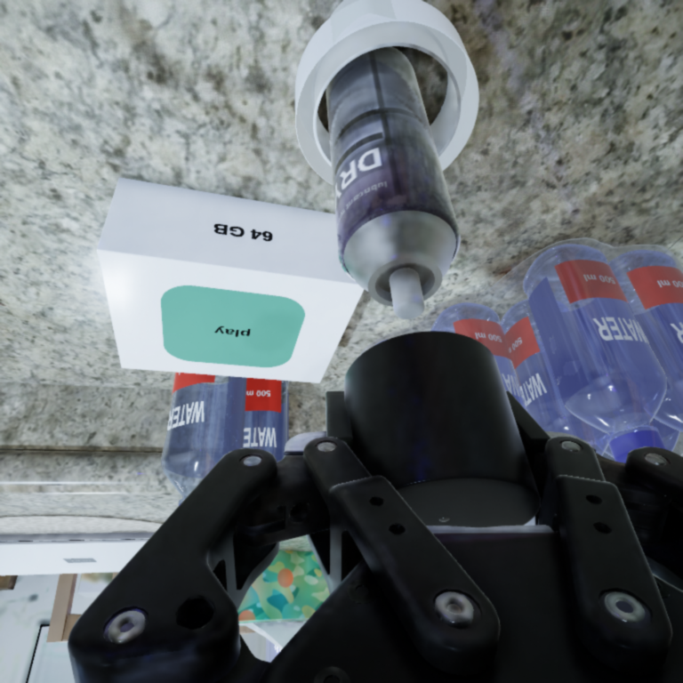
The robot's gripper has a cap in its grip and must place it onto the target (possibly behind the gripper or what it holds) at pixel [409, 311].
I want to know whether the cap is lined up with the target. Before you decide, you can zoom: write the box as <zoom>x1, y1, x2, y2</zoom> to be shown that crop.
<zoom>290, 240, 610, 560</zoom>
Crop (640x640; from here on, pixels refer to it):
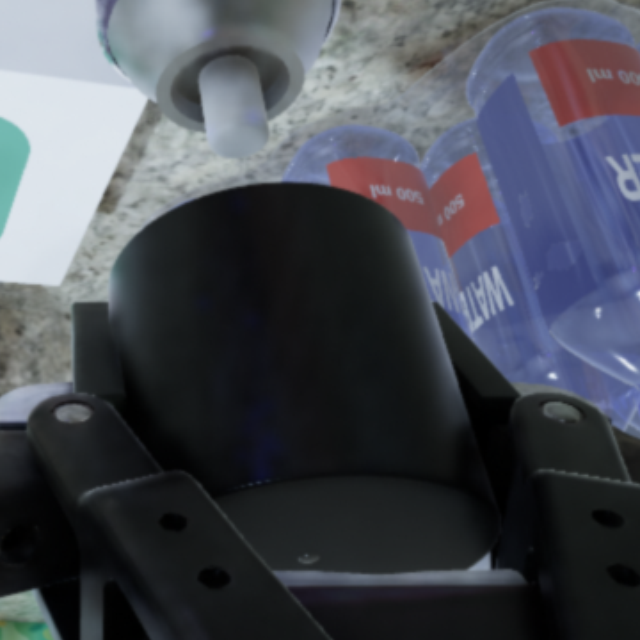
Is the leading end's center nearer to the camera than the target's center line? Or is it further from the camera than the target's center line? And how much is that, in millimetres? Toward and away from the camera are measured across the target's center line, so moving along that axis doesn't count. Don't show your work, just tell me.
nearer, 5 mm
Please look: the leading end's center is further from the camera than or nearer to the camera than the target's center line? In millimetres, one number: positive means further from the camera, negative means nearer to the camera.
-5
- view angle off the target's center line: 54°
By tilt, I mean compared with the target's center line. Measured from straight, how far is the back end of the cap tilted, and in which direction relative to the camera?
8°, toward the camera
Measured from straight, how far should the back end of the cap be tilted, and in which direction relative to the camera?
8°, away from the camera
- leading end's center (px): (259, 283)
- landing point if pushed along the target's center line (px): (232, 128)
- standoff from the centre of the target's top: 33 mm
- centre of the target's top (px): (239, 143)
